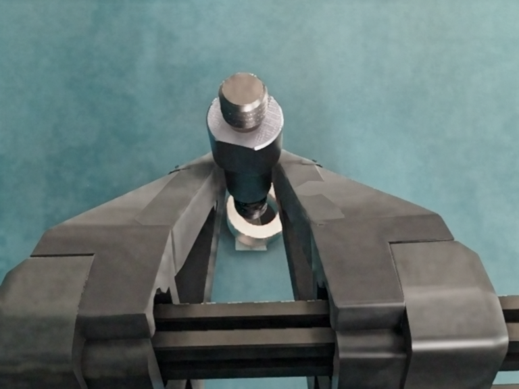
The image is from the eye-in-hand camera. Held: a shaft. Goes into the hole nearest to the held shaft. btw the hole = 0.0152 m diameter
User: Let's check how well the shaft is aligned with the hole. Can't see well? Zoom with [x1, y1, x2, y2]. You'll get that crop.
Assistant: [180, 130, 330, 280]
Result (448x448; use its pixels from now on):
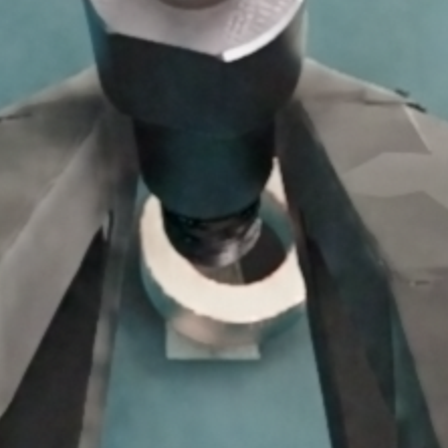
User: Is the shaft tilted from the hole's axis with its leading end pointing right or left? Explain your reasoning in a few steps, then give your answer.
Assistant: Leading end at (212, 228)
30 mm back along its center line: (204, 106)
If it were straight, that would be at (225, 107)
The difference has a component of 21.2 px left
At about 9.83 px/mm, that's 21.2 / 9.83 = 2.2 mm
Its top leans asin(2.2 / 30) = 4° that way, so its leading end points right
Answer: Right
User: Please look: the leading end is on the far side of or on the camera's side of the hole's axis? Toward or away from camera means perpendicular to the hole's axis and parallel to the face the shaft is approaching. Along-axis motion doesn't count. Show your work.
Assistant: Leading end at (212, 228), hole at (235, 232)
Gap along the axis ≈ 16.1 mm
Pushed straight in, it lands at (207, 279)
Its miss has a component of 49.7 px towards the camera
Scale that way ≈ 6.98 px/mm
Offset = 49.7 / 6.98 = 7.1 mm
Answer: Camera's side
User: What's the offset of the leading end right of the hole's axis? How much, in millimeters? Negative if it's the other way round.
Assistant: -2.9
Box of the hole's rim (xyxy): [177, 180, 293, 286]
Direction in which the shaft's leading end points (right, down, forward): [0.01, 0.44, 0.90]
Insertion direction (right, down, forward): [-0.06, 0.43, 0.90]
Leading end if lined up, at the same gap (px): (243, 178)
